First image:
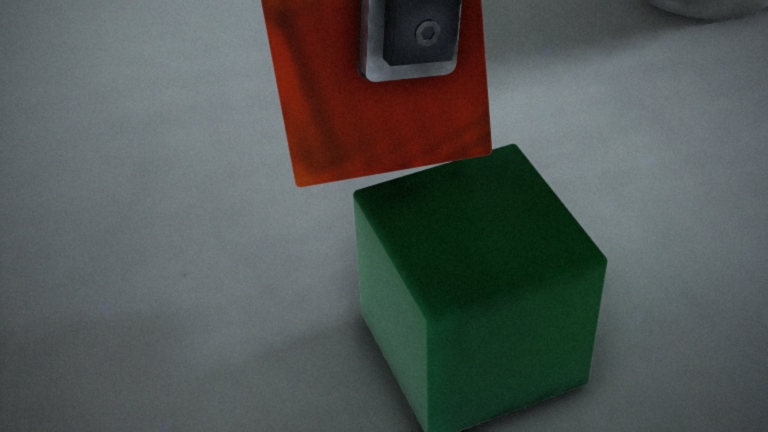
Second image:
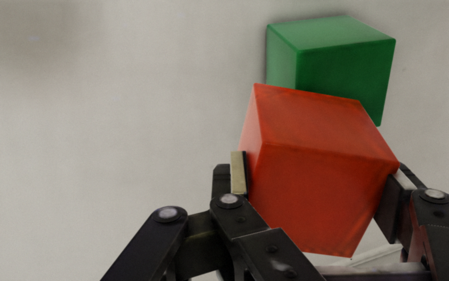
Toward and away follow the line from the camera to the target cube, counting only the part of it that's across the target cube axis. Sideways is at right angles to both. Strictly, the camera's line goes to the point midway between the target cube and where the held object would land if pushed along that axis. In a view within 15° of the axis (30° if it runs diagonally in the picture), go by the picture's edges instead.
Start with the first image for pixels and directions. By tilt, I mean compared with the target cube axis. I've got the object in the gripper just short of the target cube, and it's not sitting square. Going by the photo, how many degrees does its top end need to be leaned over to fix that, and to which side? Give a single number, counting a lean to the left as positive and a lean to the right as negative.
-5°
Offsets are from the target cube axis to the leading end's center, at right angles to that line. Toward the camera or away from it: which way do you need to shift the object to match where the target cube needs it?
Toward
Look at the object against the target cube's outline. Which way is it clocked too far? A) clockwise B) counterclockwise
A
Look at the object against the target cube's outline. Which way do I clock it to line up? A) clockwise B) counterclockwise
B
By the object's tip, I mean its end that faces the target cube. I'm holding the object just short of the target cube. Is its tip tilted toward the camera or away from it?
Toward the camera.
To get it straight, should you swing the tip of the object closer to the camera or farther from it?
farther
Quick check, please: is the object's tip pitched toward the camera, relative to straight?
Yes
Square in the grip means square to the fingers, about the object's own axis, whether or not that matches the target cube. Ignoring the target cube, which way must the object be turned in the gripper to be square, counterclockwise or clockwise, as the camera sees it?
It must be turned counterclockwise in the gripper.
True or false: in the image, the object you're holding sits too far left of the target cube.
True
